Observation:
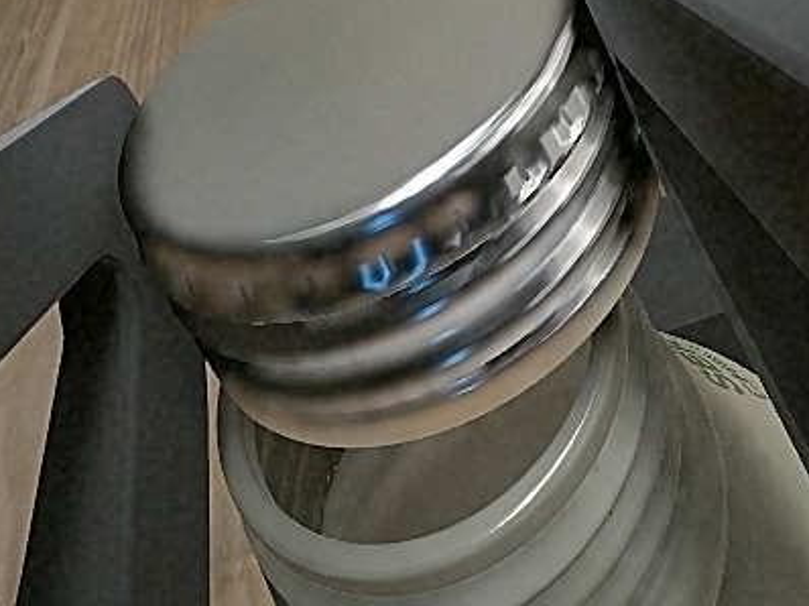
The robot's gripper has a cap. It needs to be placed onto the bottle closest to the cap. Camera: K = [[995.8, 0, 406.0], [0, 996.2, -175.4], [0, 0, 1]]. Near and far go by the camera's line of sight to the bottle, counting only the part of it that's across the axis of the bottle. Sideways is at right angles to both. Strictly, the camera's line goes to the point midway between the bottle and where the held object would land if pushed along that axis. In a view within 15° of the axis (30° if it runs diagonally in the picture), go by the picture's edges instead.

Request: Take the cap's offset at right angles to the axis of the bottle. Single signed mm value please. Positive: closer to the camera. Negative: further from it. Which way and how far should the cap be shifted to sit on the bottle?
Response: 5

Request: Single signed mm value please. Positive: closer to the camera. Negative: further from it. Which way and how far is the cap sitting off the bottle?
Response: -5

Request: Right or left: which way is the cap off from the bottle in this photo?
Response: It's off to the right.

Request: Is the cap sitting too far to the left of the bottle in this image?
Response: No

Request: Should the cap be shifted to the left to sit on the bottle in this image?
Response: Yes

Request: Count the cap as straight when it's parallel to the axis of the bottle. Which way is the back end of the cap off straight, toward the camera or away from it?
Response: Away from the camera, by 5.3°.

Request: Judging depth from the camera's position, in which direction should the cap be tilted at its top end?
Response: Toward the camera's position

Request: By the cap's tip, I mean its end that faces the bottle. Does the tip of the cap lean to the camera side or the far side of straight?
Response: It leans to the camera side, by 5.3°.
